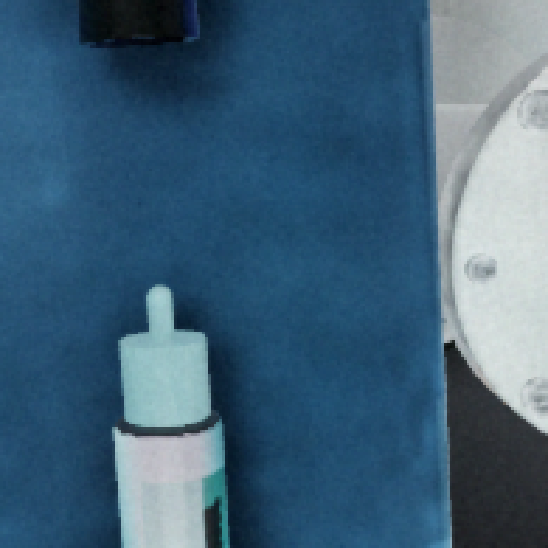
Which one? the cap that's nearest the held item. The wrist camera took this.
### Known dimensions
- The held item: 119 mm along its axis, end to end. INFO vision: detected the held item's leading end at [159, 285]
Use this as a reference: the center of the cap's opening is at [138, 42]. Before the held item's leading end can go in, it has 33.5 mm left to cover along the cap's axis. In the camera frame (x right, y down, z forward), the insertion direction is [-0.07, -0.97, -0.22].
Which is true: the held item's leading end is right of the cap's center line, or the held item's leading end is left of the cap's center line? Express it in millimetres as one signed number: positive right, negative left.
0
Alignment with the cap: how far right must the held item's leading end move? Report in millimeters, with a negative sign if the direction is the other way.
0
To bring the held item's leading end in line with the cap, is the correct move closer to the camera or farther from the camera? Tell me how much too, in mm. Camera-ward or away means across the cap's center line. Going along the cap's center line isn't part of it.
Can't tell exactly from this view: probably between 10 mm closer and 12 mm farther. I'd look again from closer, or from another side.
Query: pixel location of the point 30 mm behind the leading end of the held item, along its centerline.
[172, 485]
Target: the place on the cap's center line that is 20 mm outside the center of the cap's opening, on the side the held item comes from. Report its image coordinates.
[149, 190]
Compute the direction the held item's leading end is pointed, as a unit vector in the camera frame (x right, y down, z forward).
[-0.06, -0.99, -0.15]
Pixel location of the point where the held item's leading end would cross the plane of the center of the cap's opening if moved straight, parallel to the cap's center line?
[141, 41]
